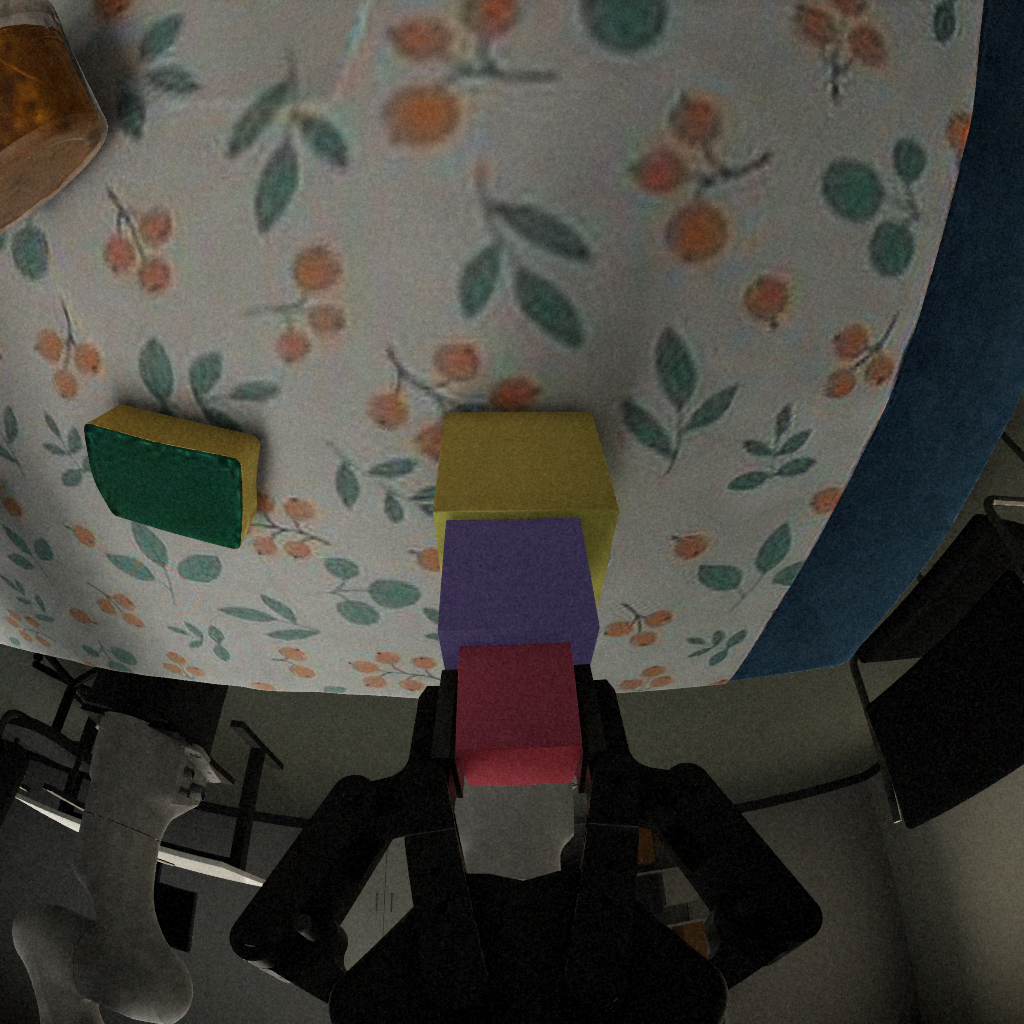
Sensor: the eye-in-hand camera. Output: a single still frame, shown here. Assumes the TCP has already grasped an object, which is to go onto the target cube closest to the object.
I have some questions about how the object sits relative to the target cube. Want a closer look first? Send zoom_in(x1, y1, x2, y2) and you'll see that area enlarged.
zoom_in(400, 520, 710, 830)
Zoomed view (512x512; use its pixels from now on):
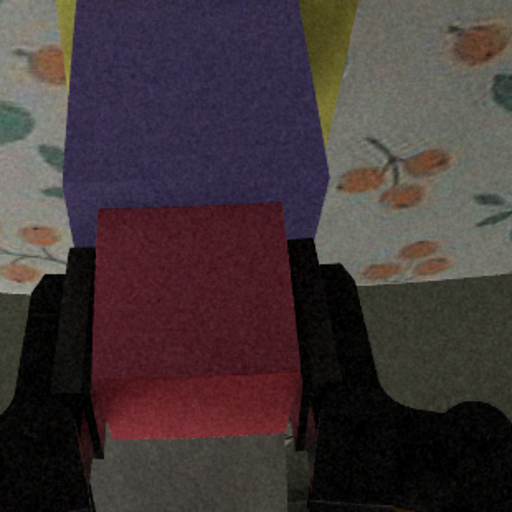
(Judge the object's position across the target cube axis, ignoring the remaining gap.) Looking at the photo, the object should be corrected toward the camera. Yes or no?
No
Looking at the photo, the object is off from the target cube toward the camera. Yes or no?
Yes
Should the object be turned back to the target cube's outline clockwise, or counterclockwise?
clockwise
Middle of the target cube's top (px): [194, 250]
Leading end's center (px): [191, 250]
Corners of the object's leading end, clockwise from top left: [97, 207], [282, 200], [272, 285], [114, 291]
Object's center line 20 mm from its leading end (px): [195, 339]
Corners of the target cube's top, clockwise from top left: [60, 184], [331, 177], [300, 298], [84, 304]
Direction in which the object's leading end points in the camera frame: [-0.03, -0.67, 0.74]
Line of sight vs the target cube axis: 60°
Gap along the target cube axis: 0.003 m
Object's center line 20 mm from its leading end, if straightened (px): [195, 340]
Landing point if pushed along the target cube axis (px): [191, 239]
